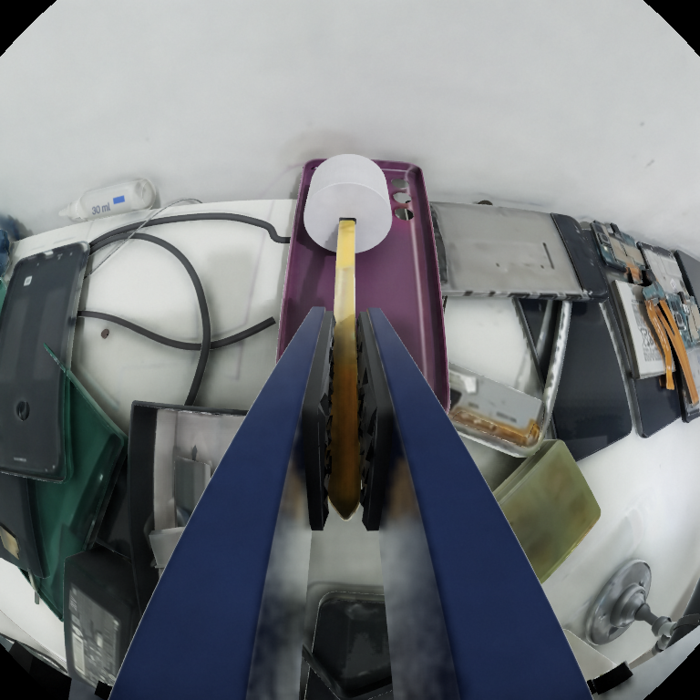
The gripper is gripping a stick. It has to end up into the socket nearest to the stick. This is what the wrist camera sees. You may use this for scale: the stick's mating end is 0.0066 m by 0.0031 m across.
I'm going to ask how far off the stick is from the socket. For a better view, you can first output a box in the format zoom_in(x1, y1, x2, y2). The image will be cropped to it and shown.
zoom_in(300, 190, 400, 290)
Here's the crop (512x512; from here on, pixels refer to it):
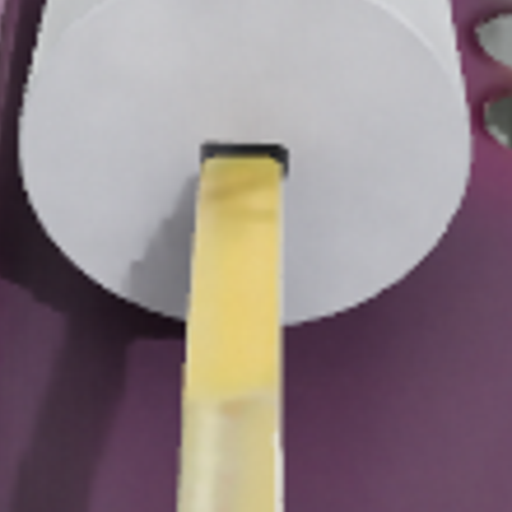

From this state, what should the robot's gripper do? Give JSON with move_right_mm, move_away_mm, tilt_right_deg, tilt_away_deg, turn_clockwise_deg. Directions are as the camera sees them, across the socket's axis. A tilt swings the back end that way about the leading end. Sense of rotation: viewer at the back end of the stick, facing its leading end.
{"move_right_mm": 0.3, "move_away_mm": -0.5, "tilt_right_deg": 0, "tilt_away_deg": 7, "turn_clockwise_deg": 7}
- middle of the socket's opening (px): (244, 161)
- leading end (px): (240, 168)
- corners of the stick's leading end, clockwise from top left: (200, 156), (278, 151), (280, 181), (203, 185)
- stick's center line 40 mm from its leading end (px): (234, 466)
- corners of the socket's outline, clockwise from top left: (200, 141), (290, 145), (287, 181), (199, 177)
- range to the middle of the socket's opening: 13.6 cm
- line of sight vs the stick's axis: 28 degrees
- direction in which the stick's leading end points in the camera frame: [0.00, -0.78, 0.63]
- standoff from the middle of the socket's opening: 0.4 mm
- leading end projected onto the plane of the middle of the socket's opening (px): (240, 165)
